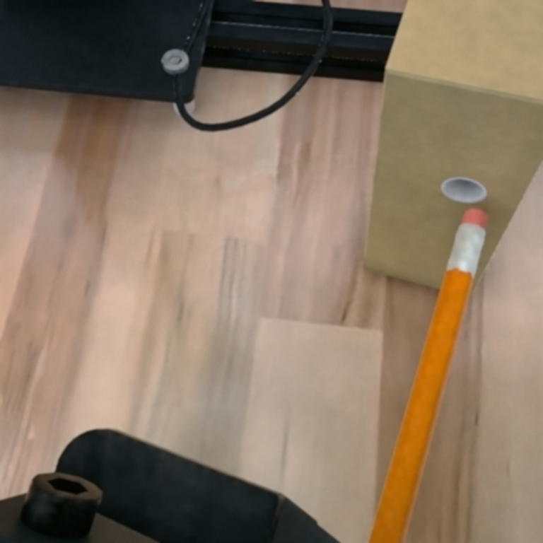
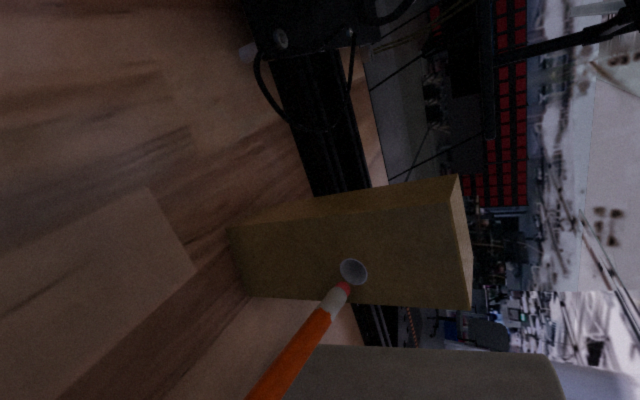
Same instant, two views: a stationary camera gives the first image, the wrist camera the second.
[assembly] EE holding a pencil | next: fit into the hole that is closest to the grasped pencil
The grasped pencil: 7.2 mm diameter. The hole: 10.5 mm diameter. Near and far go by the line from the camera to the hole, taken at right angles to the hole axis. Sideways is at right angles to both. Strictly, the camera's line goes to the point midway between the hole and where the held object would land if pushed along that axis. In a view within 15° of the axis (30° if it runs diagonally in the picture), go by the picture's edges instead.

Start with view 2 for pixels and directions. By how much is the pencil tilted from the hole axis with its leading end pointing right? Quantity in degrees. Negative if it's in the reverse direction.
0
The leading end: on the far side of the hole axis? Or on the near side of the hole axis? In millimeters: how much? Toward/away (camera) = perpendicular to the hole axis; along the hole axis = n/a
6.2 mm to the far side
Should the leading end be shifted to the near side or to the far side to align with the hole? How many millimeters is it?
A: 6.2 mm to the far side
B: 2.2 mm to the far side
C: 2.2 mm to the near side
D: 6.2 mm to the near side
D
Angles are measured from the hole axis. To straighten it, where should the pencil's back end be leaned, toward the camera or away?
It should be leaned away from the camera.
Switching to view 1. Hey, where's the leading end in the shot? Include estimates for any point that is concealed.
[476, 213]
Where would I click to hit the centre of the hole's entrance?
[463, 190]
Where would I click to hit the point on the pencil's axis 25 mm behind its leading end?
[454, 295]
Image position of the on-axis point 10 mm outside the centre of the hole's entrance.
[455, 222]
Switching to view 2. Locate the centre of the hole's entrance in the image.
[353, 271]
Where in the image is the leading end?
[344, 287]
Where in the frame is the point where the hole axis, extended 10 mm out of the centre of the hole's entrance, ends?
[343, 285]
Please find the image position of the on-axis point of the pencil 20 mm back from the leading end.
[321, 318]
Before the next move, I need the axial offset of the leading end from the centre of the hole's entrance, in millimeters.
3.5
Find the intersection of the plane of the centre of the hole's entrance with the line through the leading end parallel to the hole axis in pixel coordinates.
[347, 282]
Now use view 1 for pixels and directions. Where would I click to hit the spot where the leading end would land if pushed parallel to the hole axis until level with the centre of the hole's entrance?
[479, 202]
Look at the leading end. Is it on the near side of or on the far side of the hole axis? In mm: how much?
4.3 mm to the far side
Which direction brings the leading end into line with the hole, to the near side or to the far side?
Near side
